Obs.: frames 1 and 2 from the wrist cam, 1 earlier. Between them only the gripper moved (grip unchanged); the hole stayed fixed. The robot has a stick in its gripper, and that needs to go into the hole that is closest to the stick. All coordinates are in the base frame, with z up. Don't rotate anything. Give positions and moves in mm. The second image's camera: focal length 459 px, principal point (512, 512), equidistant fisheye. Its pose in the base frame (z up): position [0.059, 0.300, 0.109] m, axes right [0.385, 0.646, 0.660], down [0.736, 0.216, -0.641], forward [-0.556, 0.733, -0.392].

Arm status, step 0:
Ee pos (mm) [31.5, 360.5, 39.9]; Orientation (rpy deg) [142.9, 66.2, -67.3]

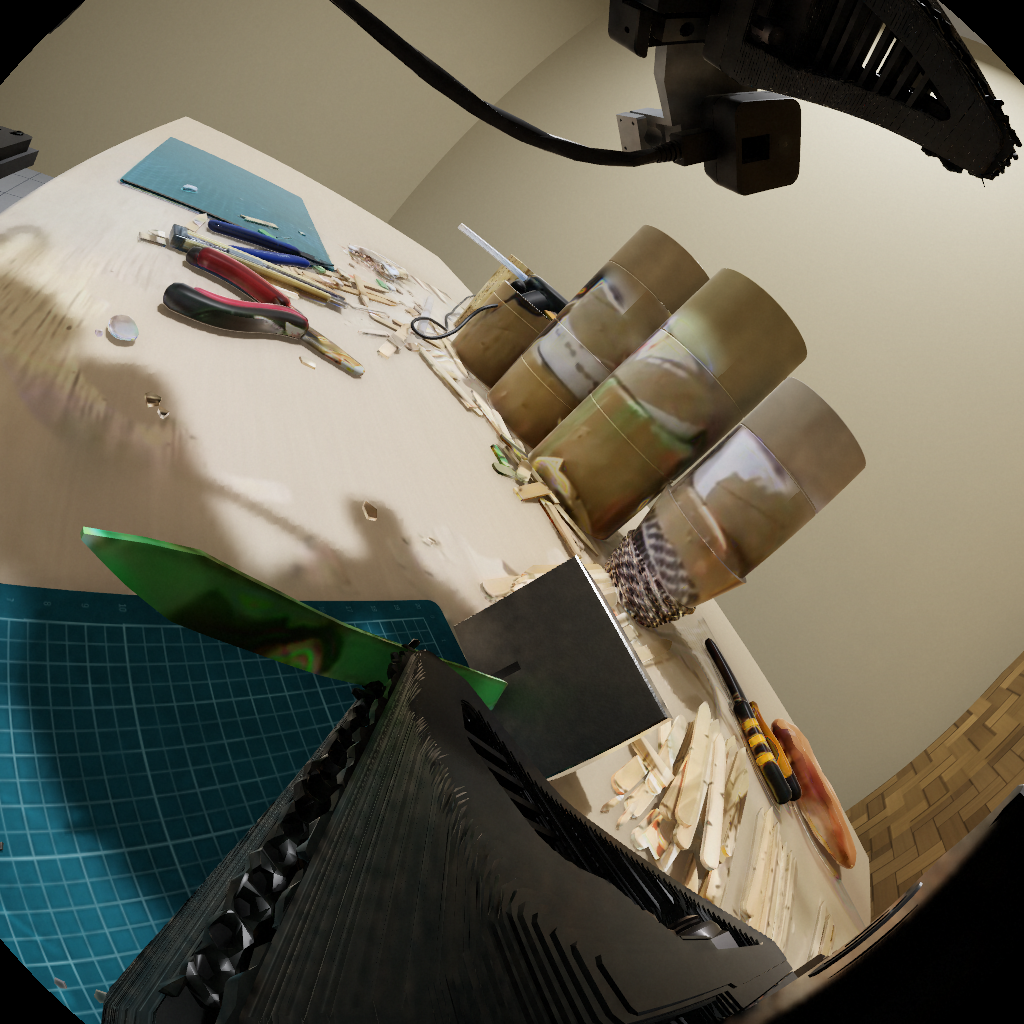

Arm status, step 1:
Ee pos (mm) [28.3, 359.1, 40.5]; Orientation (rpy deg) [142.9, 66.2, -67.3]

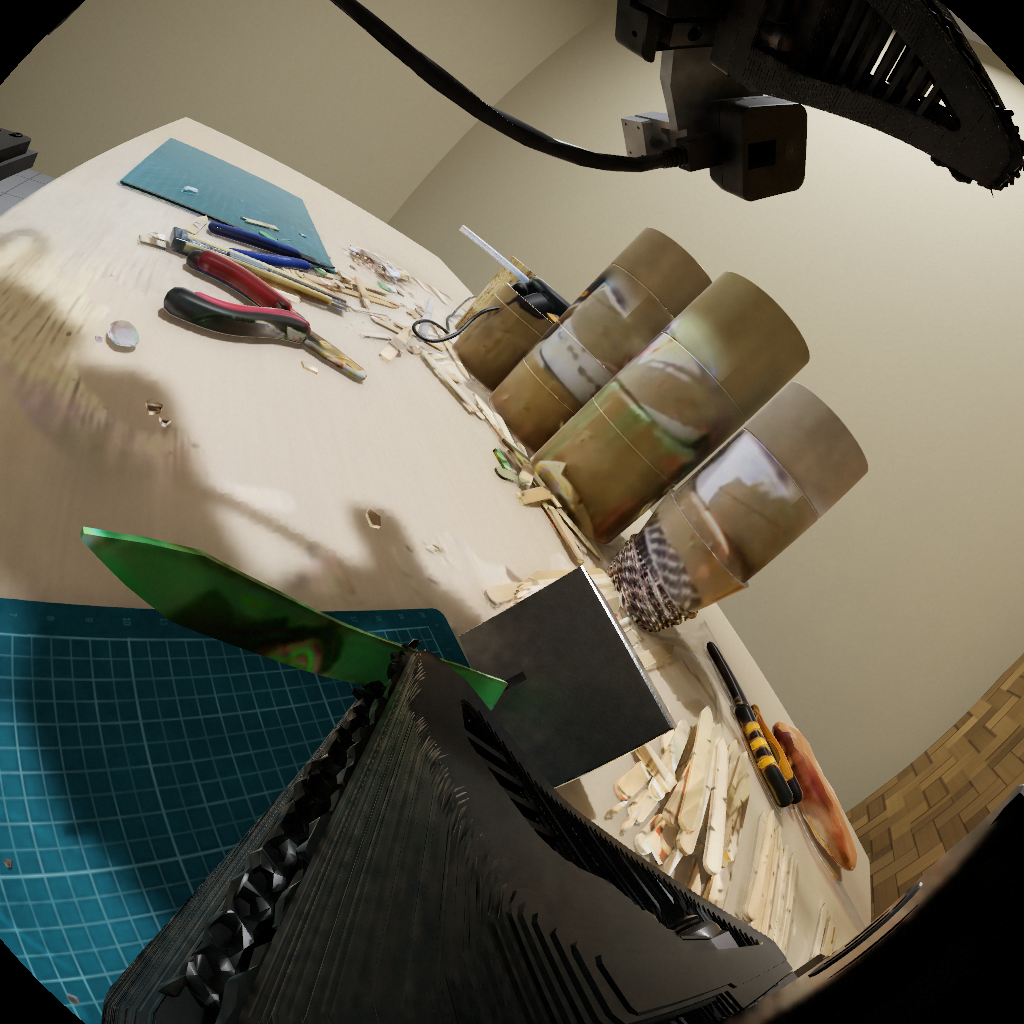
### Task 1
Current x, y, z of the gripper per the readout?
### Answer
[28.3, 359.1, 40.5]
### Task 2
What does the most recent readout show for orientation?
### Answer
[142.9, 66.2, -67.3]
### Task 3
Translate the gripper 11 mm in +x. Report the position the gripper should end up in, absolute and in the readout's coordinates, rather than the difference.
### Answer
[39.3, 359.1, 40.5]
